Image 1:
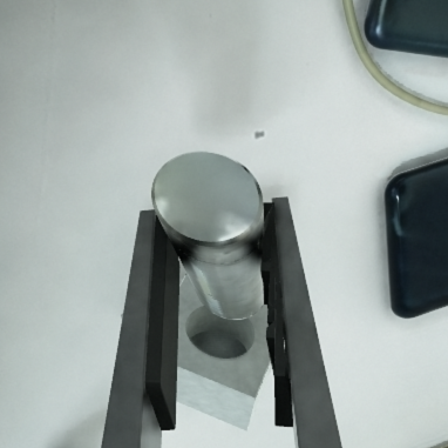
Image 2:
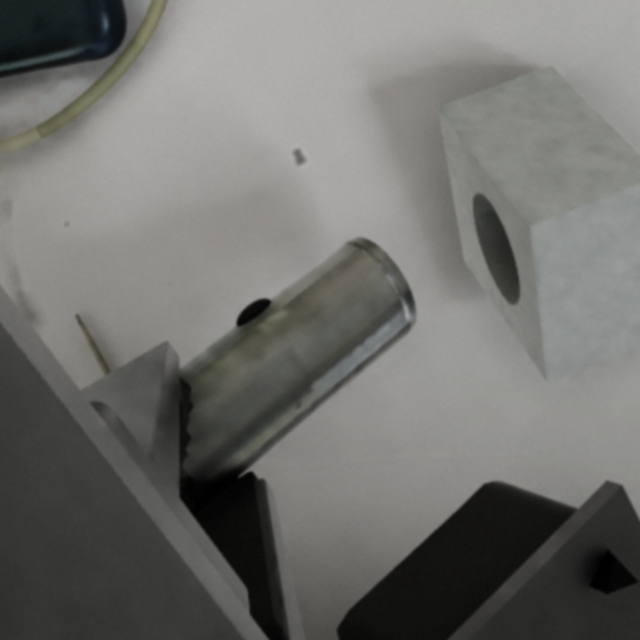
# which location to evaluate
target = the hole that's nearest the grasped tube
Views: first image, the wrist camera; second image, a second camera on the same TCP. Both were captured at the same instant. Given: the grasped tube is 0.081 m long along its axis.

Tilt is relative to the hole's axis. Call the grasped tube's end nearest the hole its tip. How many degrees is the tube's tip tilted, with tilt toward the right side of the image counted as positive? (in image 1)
4.9°
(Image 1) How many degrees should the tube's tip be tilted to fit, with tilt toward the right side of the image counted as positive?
-4.9°
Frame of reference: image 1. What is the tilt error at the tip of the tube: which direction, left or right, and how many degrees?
Right, 4.9°
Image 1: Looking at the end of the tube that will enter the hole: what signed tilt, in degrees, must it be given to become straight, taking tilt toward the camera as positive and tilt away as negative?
21.6°
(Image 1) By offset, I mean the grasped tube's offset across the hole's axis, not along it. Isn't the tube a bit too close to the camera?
No
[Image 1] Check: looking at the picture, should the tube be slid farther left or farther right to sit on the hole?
Farther left
